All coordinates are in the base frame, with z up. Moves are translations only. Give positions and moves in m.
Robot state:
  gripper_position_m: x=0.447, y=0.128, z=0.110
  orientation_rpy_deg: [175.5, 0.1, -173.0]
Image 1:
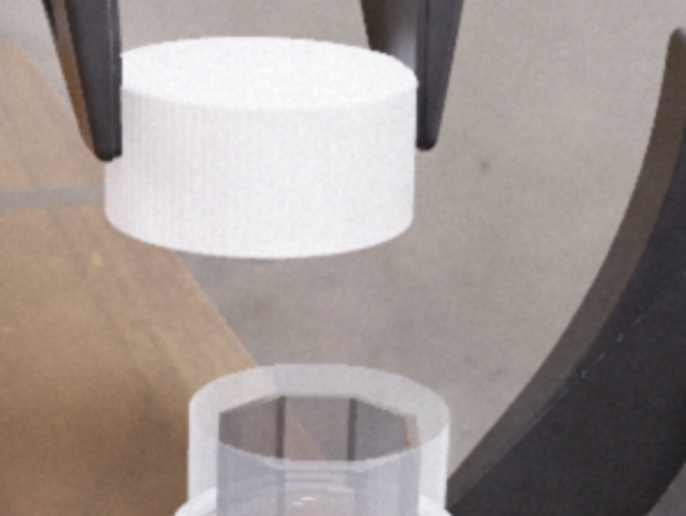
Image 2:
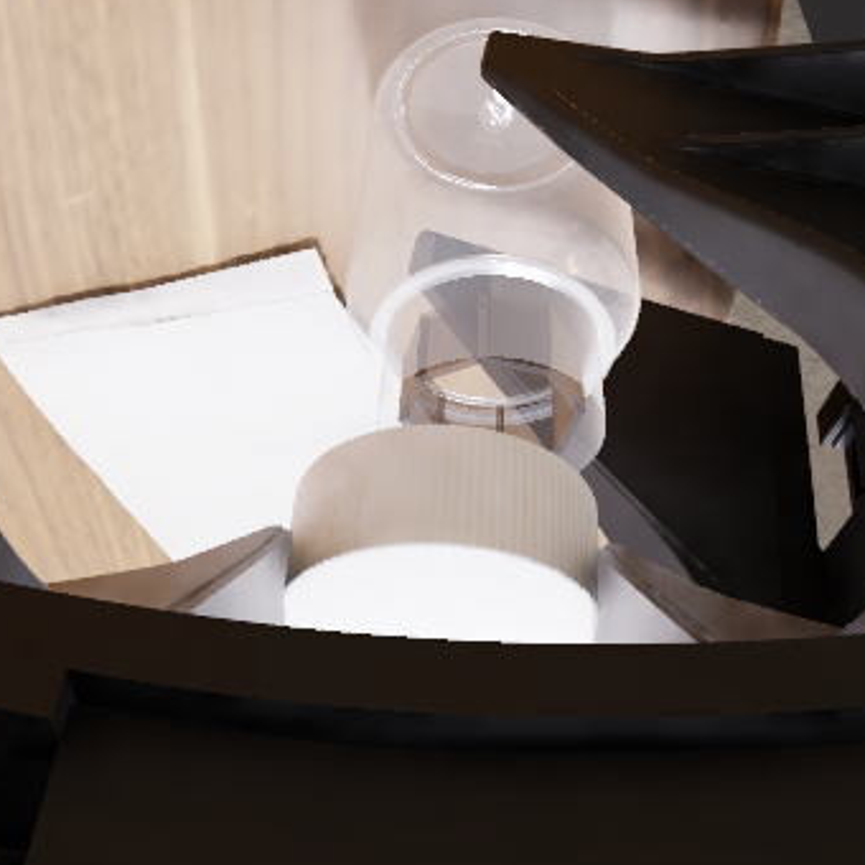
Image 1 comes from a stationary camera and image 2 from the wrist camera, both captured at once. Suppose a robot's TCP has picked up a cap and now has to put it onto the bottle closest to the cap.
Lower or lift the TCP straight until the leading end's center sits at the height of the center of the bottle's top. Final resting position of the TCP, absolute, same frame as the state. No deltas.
x=0.447, y=0.128, z=0.085

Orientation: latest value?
[175.5, 0.1, -173.0]

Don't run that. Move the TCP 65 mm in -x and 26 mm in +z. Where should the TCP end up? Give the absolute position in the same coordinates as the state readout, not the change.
x=0.382, y=0.128, z=0.136
